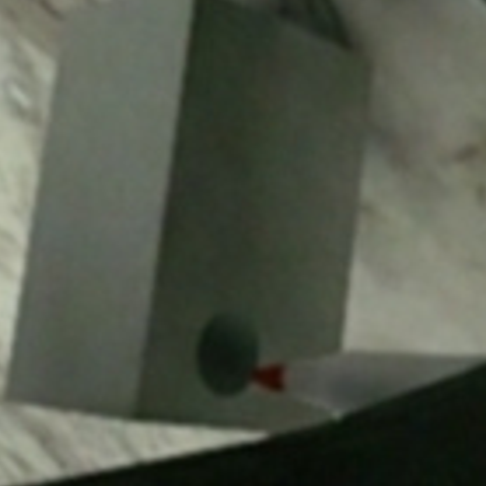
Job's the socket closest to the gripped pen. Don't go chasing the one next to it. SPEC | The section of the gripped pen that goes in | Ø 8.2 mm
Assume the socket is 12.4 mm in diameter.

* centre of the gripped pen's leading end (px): [253, 375]
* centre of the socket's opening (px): [229, 353]
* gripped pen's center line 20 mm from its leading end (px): [378, 386]
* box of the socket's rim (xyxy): [196, 309, 259, 398]
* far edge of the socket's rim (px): [259, 357]
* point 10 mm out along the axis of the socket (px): [280, 358]
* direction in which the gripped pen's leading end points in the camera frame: [-0.72, 0.05, 0.69]
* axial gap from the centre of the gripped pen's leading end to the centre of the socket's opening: 15.0 mm
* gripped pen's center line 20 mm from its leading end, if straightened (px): [377, 389]
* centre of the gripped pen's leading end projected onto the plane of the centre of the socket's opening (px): [174, 367]
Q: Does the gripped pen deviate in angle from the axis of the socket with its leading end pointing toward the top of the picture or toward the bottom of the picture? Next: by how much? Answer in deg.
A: down, 1 degree
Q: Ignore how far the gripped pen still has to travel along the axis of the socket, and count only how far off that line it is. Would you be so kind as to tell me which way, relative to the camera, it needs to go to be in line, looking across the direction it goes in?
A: Away from the camera
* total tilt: 1 degree
